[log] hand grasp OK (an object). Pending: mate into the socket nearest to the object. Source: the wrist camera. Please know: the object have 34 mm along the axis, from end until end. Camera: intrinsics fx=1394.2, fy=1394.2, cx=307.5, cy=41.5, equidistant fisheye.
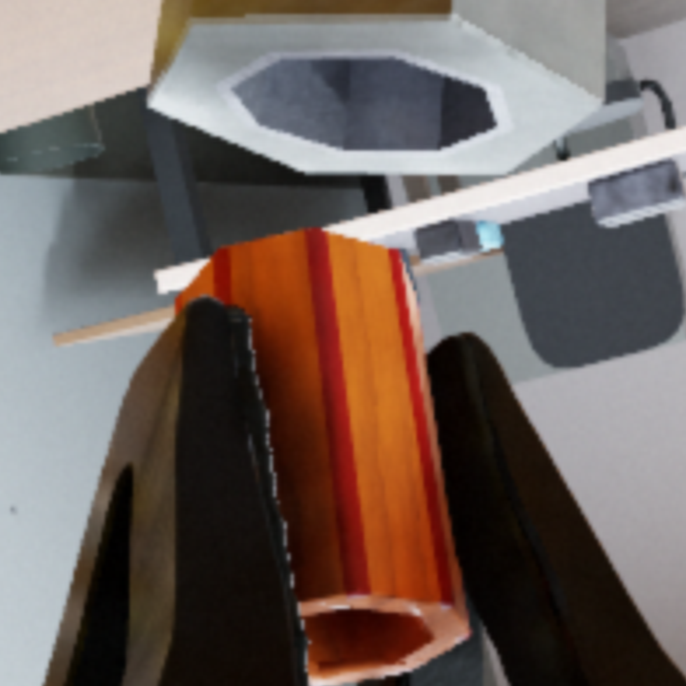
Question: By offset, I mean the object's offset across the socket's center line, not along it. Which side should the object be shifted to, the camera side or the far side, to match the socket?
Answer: The camera side, 10.5 mm.
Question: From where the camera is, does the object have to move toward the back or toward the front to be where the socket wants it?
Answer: front
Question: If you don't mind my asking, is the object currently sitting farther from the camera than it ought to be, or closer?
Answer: farther
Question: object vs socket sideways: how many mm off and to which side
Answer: 4.5 mm, left
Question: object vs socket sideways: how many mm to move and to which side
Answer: 4.5 mm, right
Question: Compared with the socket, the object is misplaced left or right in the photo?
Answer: Left
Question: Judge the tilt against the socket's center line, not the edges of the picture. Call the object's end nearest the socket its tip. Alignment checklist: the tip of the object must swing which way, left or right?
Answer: right
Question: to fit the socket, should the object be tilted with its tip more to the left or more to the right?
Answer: right
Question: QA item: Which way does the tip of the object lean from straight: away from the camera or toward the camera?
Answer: The tip leans 21° away from the camera.
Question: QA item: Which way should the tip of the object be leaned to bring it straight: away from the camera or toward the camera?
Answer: The tip should be leaned 21° toward the camera.
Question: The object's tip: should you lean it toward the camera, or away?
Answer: toward
